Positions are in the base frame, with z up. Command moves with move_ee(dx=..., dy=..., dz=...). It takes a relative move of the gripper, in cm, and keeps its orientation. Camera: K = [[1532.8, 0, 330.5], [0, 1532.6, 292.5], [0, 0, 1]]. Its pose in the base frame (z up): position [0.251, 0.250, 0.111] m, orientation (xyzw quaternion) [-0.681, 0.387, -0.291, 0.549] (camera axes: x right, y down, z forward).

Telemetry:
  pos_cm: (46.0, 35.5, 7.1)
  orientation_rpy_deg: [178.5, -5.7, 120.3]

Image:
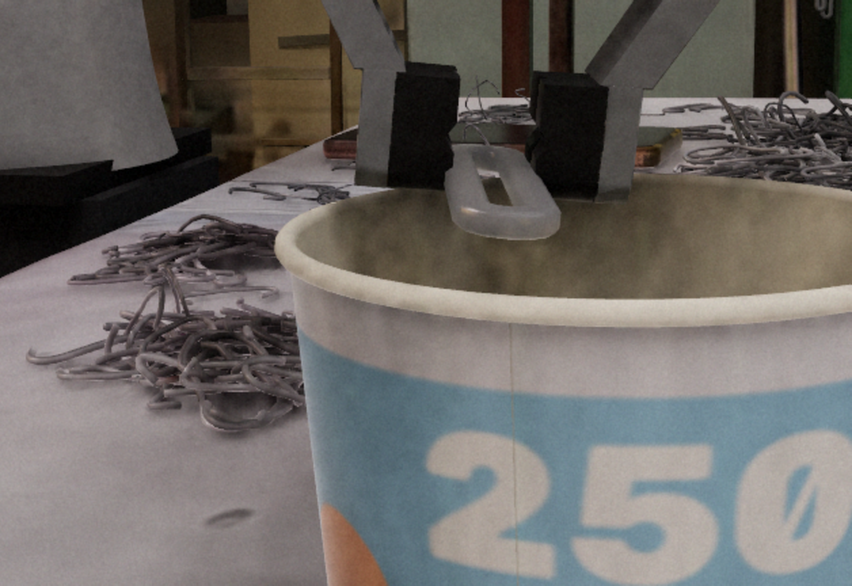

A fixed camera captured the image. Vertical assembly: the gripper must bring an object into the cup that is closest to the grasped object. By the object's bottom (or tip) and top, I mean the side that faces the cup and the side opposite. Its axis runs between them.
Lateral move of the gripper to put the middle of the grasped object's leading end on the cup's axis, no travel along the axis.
move_ee(dx=0.2, dy=-1.7, dz=0.0)
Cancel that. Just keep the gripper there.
move_ee(dx=0.0, dy=0.0, dz=0.0)
